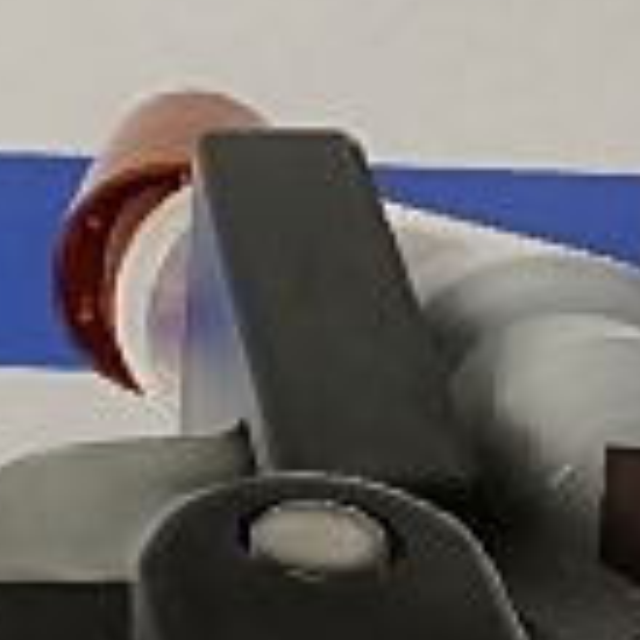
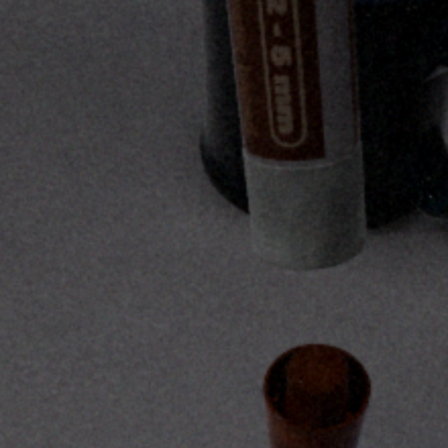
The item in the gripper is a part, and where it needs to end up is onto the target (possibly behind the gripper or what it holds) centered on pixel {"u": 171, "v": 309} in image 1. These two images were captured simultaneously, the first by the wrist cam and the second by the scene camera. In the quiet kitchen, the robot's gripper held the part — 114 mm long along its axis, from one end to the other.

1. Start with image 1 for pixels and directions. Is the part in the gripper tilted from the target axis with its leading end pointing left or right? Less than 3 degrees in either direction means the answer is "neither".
Left
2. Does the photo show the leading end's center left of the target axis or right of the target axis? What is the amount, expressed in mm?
Right, 5.0 mm
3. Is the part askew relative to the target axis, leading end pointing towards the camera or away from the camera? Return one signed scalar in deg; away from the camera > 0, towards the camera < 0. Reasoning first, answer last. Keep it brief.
Leading end at [248, 305]
50 mm back along its center line: [386, 376]
If it were straight, that would be at [201, 638]
The difference has a component of 267.6 px towards the camera
At about 17.65 px/mm, that's 267.6 / 17.65 = 15.2 mm
Its back end leans asin(15.2 / 50) = 18° that way, so its leading end points away from the camera
So: 18
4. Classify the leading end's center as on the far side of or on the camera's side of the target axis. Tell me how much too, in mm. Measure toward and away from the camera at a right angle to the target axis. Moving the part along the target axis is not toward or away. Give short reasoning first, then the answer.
Image 1: leading end at [248, 305], target at [171, 309]
Image 2: leading end at [310, 244], target at [318, 366]
Let g be the gap along the axis, d the offset away from image 1's camera, and s the offset to the right in image 1
s ≈ 5.0 mm
In image 1 it looks -1.2 mm out along the axis: 0.36 g + 0.93 d - 0.02 s = -1.2
In image 2 it looks 18.9 mm out along the axis: 0.6 g - 0.56 d + 0.58 s = 18.9
Solving: g = 18.8 mm, d = -8.5 mm
So: Camera's side, 8.5 mm
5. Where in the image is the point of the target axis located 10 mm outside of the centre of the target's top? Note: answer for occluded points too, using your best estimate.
[161, 361]
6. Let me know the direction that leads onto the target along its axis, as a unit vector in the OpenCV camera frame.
[0.12, -0.37, 0.92]
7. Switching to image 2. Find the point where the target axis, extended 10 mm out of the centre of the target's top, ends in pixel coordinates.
[321, 328]
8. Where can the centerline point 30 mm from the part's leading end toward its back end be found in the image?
[295, 54]
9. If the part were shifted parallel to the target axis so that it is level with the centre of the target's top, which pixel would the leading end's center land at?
[306, 321]
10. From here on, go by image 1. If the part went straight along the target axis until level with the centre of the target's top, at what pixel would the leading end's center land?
[262, 209]
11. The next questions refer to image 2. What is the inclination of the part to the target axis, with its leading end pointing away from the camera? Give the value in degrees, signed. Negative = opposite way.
-18
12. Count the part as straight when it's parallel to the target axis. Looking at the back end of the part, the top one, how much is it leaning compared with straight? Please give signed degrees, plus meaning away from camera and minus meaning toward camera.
+18°
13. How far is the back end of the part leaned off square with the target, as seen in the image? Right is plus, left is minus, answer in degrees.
-7°
